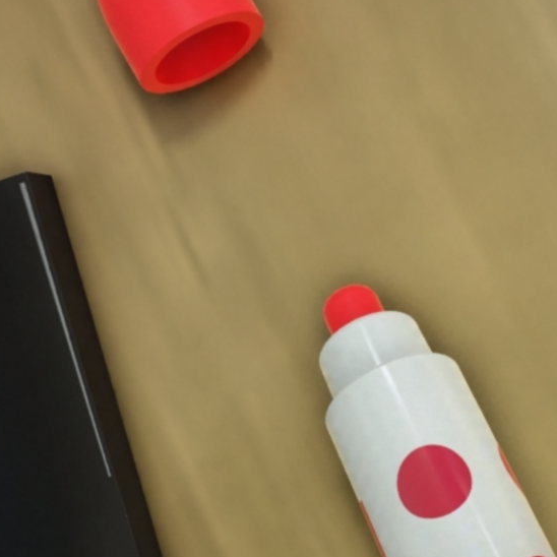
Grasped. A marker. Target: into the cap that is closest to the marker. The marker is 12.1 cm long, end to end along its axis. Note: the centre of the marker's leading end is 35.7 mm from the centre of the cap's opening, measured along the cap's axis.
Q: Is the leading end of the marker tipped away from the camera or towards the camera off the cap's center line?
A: away
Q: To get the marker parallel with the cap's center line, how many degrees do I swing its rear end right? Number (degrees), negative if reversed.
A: 4
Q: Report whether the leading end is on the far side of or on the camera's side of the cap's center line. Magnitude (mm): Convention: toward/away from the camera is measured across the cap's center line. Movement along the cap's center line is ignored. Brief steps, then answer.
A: Leading end at (345, 296), cap at (203, 53)
Gap along the axis ≈ 35.7 mm
Pushed straight in, it lands at (203, 52)
Its miss has a component of 0.8 px towards the camera
Scale that way ≈ 3.06 px/mm
Offset = 0.8 / 3.06 = 0.3 mm
Answer: camera's side, 0.3 mm
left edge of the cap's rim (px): (156, 79)
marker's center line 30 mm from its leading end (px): (443, 503)
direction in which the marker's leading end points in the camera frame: [-0.40, -0.78, 0.47]
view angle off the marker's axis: 58 deg
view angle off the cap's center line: 68 deg
